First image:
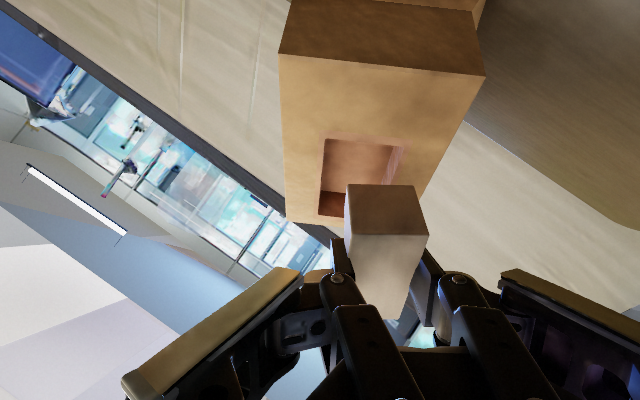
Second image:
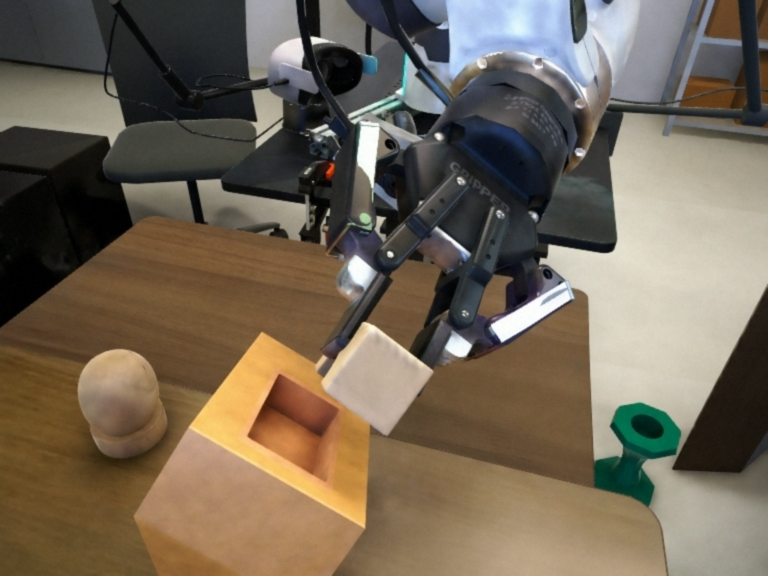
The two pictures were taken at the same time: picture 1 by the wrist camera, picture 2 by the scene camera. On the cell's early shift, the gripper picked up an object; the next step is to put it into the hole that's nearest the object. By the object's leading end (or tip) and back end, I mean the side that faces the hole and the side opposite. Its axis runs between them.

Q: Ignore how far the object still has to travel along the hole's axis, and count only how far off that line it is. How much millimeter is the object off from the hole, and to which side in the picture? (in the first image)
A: 9.1 mm to the right
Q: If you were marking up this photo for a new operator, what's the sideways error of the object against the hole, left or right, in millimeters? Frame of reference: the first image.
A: Right, 9.1 mm
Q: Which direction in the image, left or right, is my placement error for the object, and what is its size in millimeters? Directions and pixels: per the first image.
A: Right, 9.1 mm
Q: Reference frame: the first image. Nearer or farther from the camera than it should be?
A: farther
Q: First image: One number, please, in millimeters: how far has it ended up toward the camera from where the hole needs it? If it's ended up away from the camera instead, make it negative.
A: -7.2 mm
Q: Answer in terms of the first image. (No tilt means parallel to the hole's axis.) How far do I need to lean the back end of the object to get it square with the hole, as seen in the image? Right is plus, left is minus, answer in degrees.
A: -7°
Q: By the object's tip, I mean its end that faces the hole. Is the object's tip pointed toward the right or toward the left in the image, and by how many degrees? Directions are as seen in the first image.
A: Toward the left, 7°
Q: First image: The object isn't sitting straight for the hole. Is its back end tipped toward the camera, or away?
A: Toward
